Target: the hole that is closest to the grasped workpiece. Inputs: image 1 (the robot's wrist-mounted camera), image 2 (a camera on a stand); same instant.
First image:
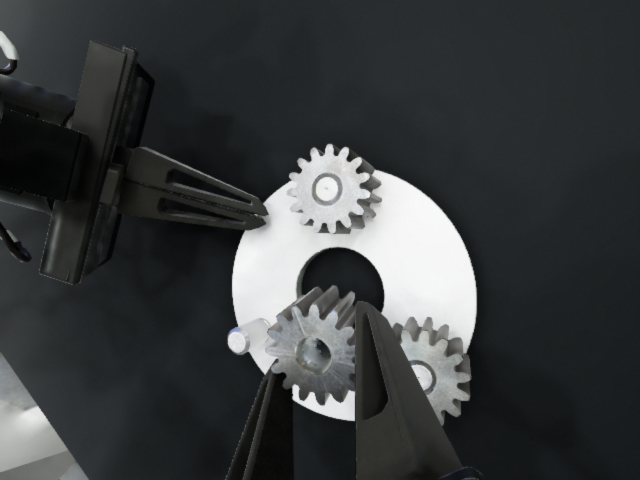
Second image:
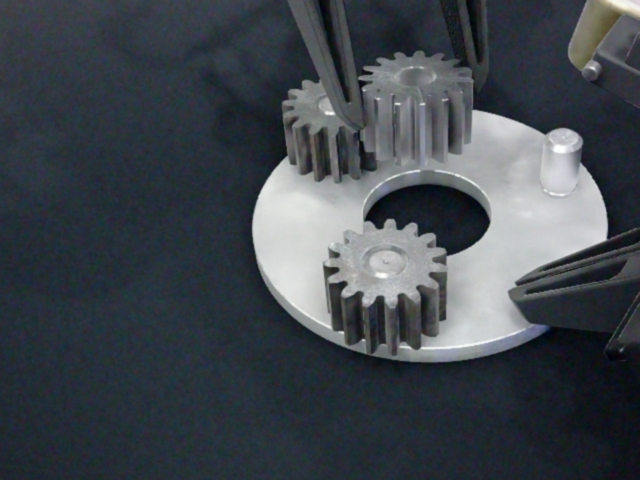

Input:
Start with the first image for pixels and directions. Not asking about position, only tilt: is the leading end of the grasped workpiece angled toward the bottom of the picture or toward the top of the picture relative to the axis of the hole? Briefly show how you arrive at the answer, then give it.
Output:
Leading end at [333, 329]
20 mm back along its center line: [318, 348]
If it were straight, that would be at [316, 342]
The difference has a component of 6.5 px toward the bottom of the picture
At about 2.44 px/mm, that's 6.5 / 2.44 = 2.7 mm
Its tail end leans asin(2.7 / 20) = 8° that way, so its leading end points toward the top of the picture
Final answer: Up
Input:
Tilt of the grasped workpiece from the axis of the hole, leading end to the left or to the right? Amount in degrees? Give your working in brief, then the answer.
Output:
Leading end at [333, 329]
20 mm back along its center line: [318, 348]
If it were straight, that would be at [316, 342]
The difference has a component of 1.4 px to the right
At about 2.29 px/mm, that's 1.4 / 2.29 = 0.6 mm
Its tail end leans asin(0.6 / 20) = 2° that way, so its leading end points to the left
Final answer: 2 degrees left
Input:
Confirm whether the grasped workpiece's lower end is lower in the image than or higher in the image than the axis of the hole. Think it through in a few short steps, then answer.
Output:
Leading end at [333, 329], hole at [337, 293]
Gap along the axis ≈ 26.5 mm
Pushed straight in, it lands at [349, 316]
Its miss has a component of 22.2 px toward the bottom of the picture
Scale that way ≈ 1.86 px/mm
Offset = 22.2 / 1.86 = 11.9 mm
Final answer: Lower
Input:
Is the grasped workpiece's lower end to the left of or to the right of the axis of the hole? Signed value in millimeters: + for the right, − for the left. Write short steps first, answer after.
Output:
Leading end at [333, 329], hole at [337, 293]
Gap along the axis ≈ 26.5 mm
Pushed straight in, it lands at [349, 316]
Its miss has a component of 11.8 px to the right
Scale that way ≈ 1.79 px/mm
Offset = 11.8 / 1.79 = 6.6 mm
Final answer: 6.6
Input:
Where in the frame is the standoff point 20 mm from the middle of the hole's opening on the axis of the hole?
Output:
[324, 300]
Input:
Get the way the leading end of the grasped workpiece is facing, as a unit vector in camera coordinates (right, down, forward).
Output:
[0.34, -0.15, 0.93]
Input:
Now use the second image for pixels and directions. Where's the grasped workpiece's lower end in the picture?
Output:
[415, 137]
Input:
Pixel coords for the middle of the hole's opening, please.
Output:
[426, 212]
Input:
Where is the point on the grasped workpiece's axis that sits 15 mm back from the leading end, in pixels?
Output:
[415, 103]
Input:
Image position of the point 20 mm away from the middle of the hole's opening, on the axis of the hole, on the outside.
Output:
[426, 173]
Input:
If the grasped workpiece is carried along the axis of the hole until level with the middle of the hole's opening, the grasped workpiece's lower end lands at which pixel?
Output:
[416, 189]
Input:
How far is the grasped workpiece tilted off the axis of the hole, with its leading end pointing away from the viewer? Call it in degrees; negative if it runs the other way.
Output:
-8
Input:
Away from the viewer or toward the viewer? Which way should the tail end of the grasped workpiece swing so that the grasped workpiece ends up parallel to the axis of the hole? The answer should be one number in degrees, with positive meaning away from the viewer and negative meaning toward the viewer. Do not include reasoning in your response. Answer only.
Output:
-8
